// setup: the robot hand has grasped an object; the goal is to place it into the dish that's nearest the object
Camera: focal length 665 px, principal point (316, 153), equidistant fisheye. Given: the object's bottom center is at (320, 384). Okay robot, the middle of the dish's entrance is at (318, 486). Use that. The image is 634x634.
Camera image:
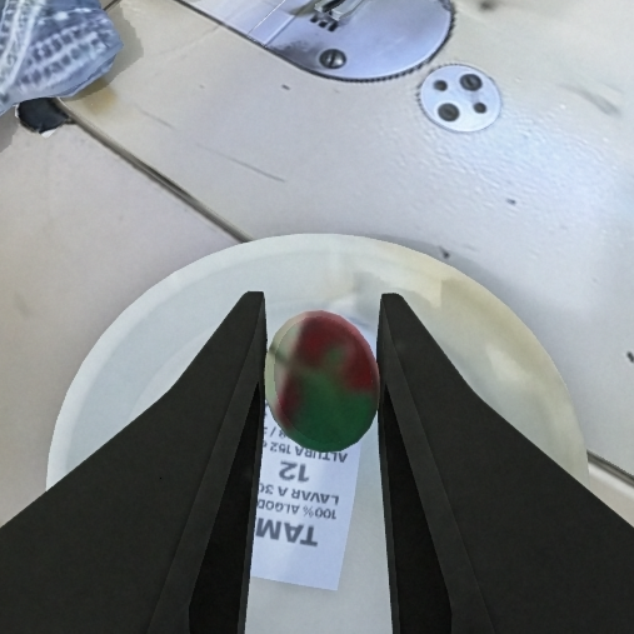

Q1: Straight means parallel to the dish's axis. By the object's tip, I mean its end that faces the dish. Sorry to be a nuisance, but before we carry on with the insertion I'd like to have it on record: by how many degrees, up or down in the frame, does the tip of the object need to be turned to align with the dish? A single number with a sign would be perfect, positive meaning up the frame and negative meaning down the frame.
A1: -7°
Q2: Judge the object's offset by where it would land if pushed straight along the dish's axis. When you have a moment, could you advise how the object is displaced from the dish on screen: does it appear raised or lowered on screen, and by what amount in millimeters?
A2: Raised, 16.3 mm
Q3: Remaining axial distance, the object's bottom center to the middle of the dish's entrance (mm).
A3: Can't tell exactly from nearly end-on: roughly 18 to 32 mm. A side view would settle it.
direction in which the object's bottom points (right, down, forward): [0.01, 0.43, 0.90]
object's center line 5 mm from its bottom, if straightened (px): (321, 377)
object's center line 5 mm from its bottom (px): (320, 381)
